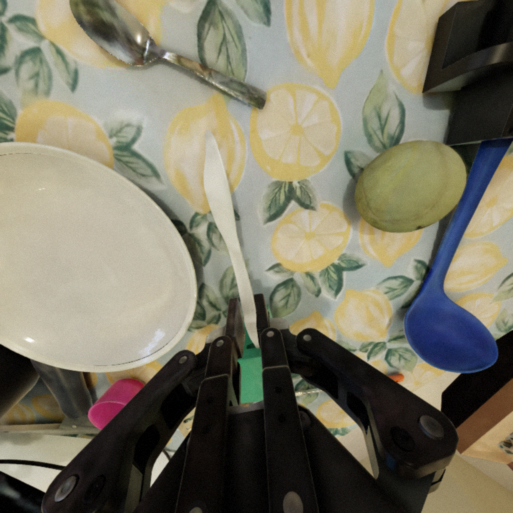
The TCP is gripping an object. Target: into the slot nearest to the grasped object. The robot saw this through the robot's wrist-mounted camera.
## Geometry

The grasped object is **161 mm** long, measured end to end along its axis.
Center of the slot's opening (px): (254, 345)
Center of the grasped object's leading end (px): (258, 347)
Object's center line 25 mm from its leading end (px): (252, 323)
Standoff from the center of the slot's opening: 2 mm
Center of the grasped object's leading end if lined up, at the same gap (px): (253, 344)
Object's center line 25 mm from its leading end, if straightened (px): (249, 324)
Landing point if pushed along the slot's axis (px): (258, 348)
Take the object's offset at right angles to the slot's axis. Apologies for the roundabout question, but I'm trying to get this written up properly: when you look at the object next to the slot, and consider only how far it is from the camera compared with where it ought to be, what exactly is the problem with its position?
It's too close to the camera
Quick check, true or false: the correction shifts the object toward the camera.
False
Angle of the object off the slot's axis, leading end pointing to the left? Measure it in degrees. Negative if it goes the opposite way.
+7
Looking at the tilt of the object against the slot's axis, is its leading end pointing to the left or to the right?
Left
